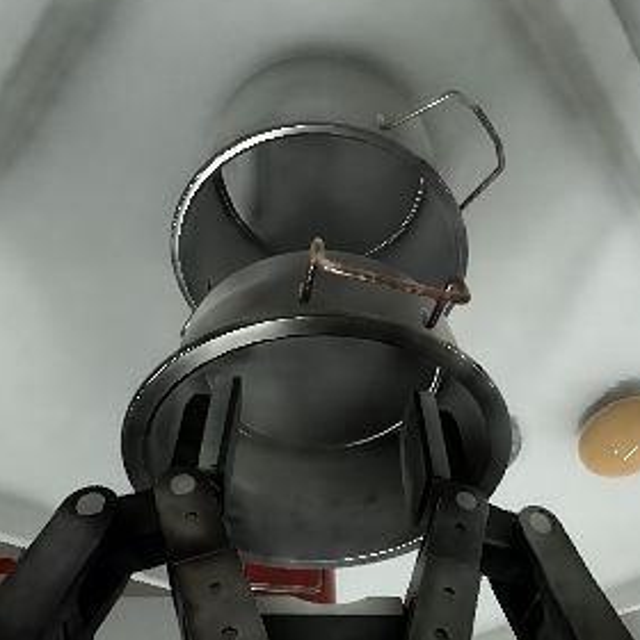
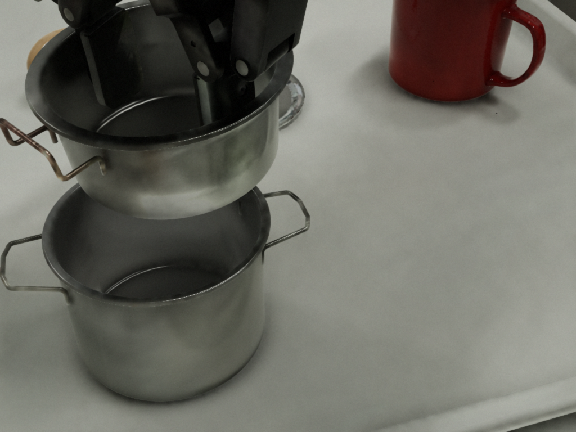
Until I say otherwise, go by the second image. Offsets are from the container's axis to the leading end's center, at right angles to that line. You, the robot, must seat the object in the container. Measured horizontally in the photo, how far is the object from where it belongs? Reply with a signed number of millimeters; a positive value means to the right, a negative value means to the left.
+12.0 mm
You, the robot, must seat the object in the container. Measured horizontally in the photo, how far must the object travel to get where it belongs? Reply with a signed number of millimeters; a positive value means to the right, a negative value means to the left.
-12.0 mm
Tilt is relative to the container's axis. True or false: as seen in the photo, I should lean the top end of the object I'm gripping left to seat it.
False
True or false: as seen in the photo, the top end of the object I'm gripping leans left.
True
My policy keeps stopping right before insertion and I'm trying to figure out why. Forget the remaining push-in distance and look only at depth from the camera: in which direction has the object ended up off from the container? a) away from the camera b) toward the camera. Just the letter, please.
a
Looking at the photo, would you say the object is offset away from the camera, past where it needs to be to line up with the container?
Yes
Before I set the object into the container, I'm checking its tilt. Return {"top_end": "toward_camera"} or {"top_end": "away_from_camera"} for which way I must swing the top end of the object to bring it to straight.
{"top_end": "away_from_camera"}
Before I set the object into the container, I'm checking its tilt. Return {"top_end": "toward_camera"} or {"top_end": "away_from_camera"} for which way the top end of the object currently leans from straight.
{"top_end": "toward_camera"}
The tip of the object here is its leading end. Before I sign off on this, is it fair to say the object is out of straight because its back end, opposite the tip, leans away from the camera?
No
